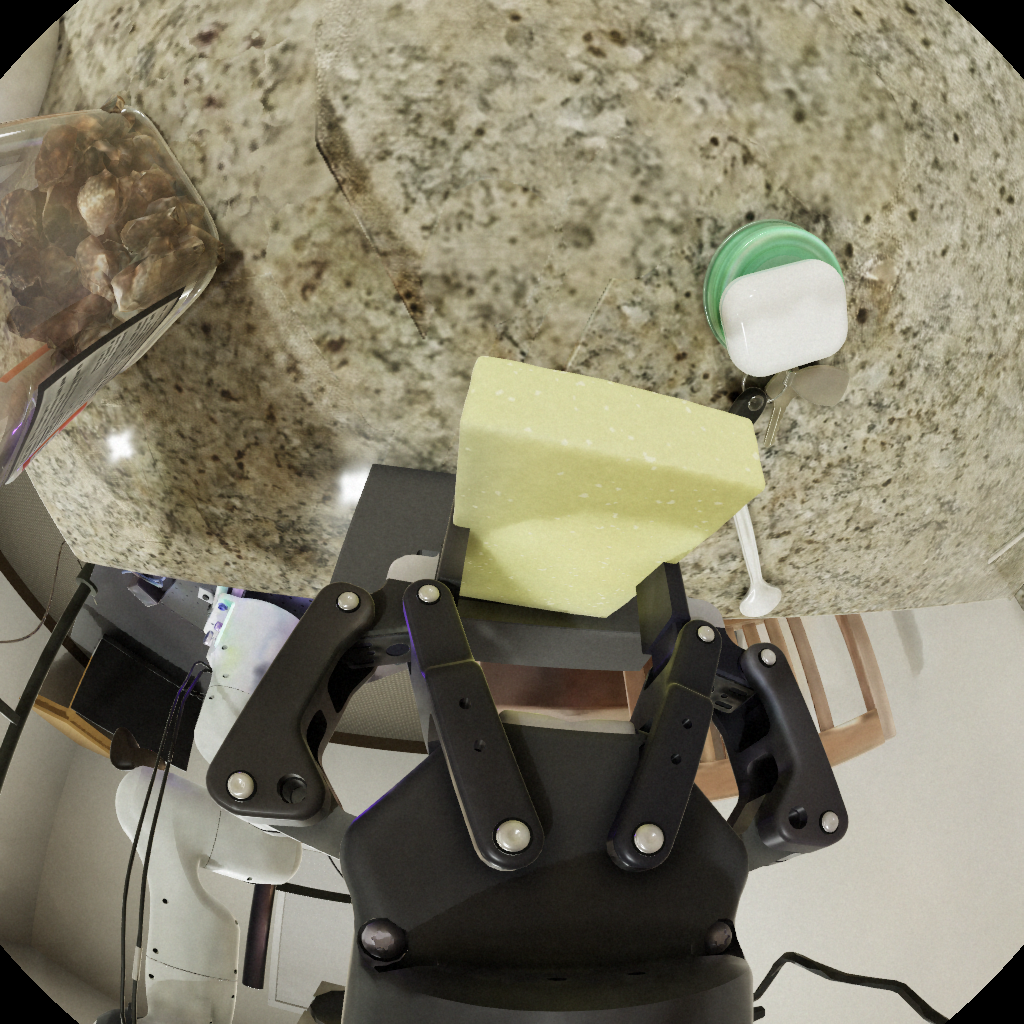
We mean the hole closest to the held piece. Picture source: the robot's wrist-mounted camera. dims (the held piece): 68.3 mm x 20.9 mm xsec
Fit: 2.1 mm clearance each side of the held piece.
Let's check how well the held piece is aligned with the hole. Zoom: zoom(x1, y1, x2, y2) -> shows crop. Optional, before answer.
zoom(380, 270, 900, 790)
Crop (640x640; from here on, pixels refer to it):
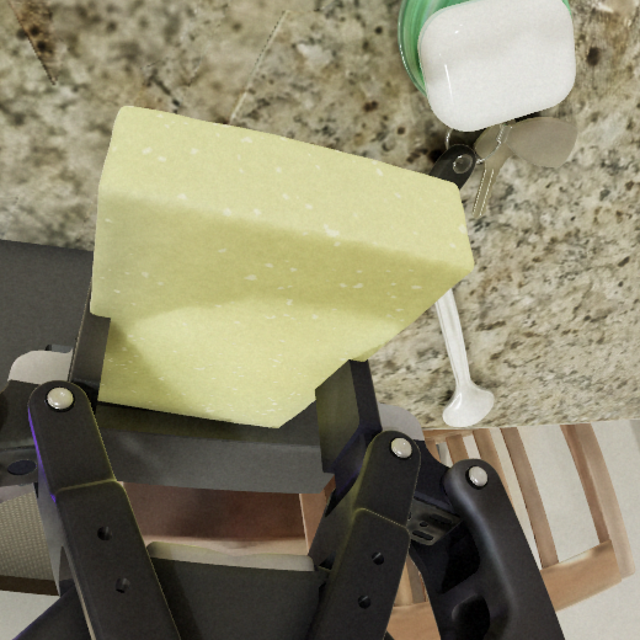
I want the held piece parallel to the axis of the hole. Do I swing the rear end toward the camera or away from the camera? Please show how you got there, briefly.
If it were straight, the held piece would be seen about 41° from end-on
It's seen about 21° from end-on
Its rear end leans 41 - 21 = 20° toward the camera, so its leading end points away from the camera
Answer: away
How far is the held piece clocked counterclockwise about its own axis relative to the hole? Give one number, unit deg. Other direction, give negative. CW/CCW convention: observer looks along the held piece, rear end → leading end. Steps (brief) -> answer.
Across its leading end, its midline runs from (89, 371) to (280, 402)
Matched to the hole, that would run from (89, 377) to (280, 396)
So it's rolled about 4° clockwise
Answer: -4
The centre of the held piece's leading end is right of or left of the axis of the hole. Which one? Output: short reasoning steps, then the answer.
Leading end at (187, 388), hole at (143, 382)
Gap along the axis ≈ 4.1 mm
Pushed straight in, it lands at (184, 395)
Its miss has a component of 42.9 px right
Scale that way ≈ 2.85 px/mm
Offset = 42.9 / 2.85 = 15.1 mm
Answer: right
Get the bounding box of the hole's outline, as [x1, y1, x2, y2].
[36, 343, 246, 420]
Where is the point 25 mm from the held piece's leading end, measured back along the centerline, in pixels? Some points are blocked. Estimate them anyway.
(201, 363)
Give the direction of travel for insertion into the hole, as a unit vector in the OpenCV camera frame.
[-0.17, 0.73, 0.66]
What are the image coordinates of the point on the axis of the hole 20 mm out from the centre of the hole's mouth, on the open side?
(153, 343)
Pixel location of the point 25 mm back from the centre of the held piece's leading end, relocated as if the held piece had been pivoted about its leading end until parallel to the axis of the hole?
(203, 338)
